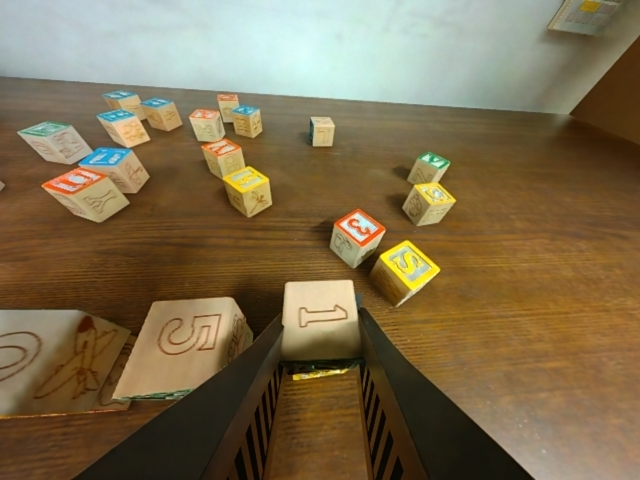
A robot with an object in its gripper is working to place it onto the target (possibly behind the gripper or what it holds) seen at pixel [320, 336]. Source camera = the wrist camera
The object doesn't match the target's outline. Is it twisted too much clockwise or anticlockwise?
clockwise
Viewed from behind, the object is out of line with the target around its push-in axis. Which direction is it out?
Clockwise
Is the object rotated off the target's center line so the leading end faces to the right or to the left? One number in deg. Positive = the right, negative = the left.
6
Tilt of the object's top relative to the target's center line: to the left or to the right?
left
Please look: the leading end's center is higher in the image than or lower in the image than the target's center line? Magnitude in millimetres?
0 mm
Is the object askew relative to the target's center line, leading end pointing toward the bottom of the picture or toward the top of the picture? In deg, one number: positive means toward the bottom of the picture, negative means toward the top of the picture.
0
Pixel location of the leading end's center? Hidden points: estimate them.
[320, 335]
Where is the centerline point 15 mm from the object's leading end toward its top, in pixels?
[320, 326]
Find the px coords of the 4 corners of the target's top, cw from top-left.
[290, 310], [342, 304], [355, 366], [292, 375]
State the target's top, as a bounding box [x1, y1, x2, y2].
[290, 304, 355, 375]
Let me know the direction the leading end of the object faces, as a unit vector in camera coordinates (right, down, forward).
[0.01, 0.63, 0.78]
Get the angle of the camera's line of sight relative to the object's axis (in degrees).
13
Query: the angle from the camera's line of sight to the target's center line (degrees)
14
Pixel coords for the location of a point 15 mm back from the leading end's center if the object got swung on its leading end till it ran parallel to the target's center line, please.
[323, 326]
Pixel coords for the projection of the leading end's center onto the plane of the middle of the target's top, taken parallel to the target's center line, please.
[320, 336]
